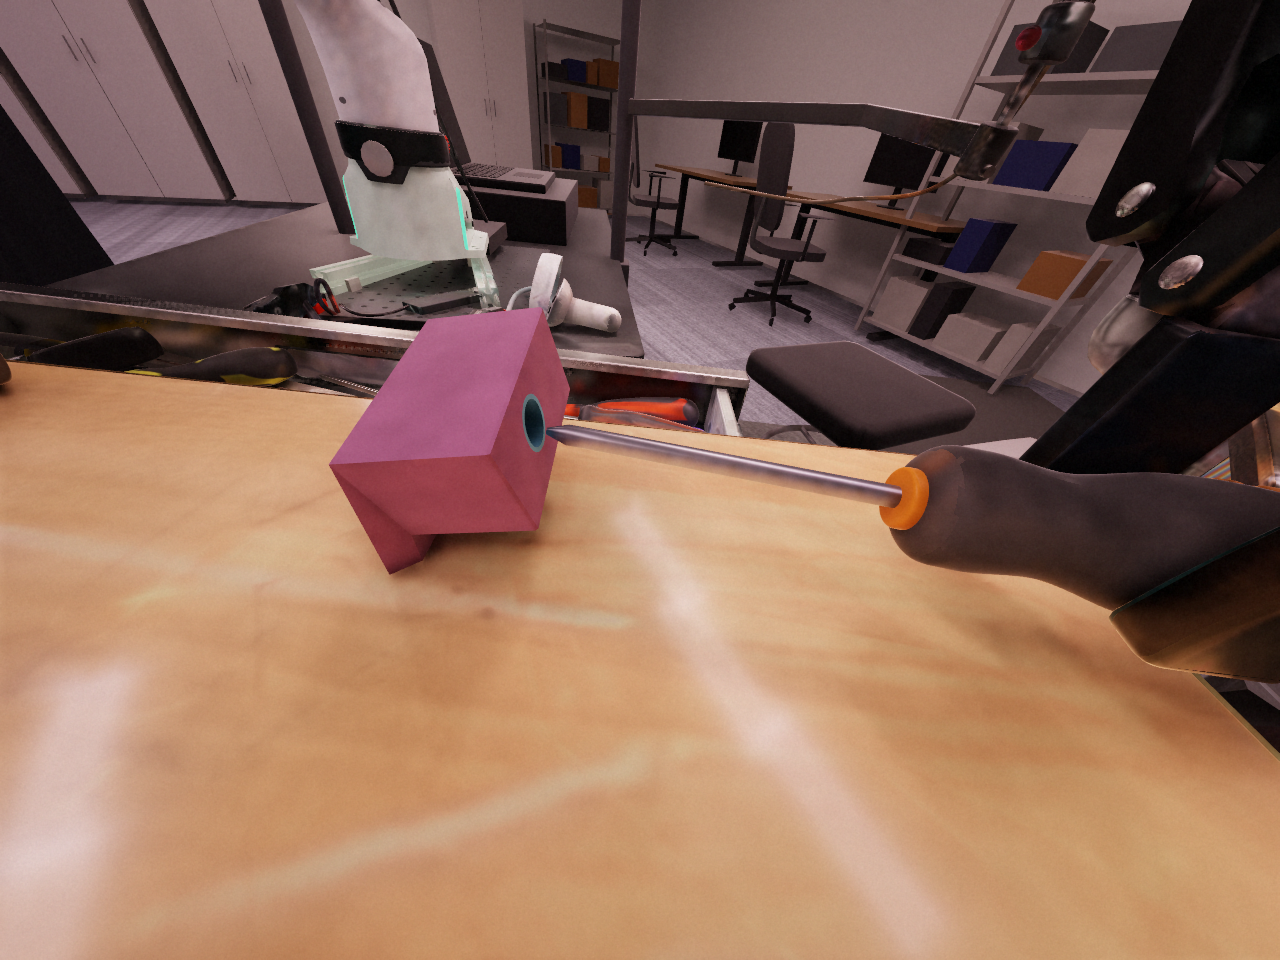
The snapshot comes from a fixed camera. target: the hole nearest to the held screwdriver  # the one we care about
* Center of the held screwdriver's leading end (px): (547, 431)
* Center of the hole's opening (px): (534, 423)
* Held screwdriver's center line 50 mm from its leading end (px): (791, 480)
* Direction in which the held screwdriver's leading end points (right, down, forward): [-0.98, -0.20, 0.09]
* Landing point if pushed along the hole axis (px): (540, 431)
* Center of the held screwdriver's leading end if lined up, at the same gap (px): (542, 422)
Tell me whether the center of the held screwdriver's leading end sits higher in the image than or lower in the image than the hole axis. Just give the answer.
Lower
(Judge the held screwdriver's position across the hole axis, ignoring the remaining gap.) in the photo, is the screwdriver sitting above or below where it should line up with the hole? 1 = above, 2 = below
2
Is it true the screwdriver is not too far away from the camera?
No
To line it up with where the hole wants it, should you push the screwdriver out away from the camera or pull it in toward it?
Pull in
